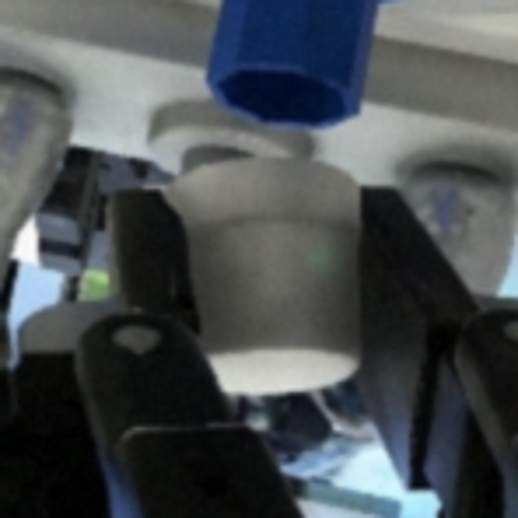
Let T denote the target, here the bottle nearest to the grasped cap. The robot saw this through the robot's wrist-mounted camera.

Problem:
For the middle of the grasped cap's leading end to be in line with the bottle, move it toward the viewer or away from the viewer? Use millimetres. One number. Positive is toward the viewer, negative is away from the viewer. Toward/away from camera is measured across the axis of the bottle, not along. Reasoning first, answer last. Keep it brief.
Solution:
Leading end at [257, 197], bottle at [281, 98]
Gap along the axis ≈ 14.2 mm
Pushed straight on, it lands at [276, 96]
Its miss has a component of 1.1 px toward the viewer
Scale that way ≈ 3.17 px/mm
Offset = 1.1 / 3.17 = 0.3 mm
Final answer: -0.3
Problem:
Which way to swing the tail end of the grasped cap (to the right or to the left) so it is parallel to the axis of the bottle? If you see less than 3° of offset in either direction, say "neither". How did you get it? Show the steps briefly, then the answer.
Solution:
Leading end at [257, 197]
20 mm back along its center line: [268, 349]
If it were straight, that would be at [228, 348]
The difference has a component of 39.9 px to the right
At about 8.39 px/mm, that's 39.9 / 8.39 = 4.8 mm
Its tail end leans asin(4.8 / 20) = 14° that way, so its leading end points to the left
Final answer: left
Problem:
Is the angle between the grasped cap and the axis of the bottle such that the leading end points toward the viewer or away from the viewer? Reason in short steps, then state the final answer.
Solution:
If it were straight, the grasped cap would be seen about 70° from end-on
It's seen about 67° from end-on
Its tail end leans 70 - 67 = 3° toward the viewer, so its leading end points away from the viewer
Final answer: away
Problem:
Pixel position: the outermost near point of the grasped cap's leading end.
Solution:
[263, 155]
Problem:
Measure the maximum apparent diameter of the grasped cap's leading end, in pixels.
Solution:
204 px
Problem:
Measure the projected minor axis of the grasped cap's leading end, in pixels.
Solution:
78 px
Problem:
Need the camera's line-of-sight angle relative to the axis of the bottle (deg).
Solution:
66°
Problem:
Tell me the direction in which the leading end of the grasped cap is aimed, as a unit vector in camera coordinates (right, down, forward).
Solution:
[0.00, -0.92, 0.39]
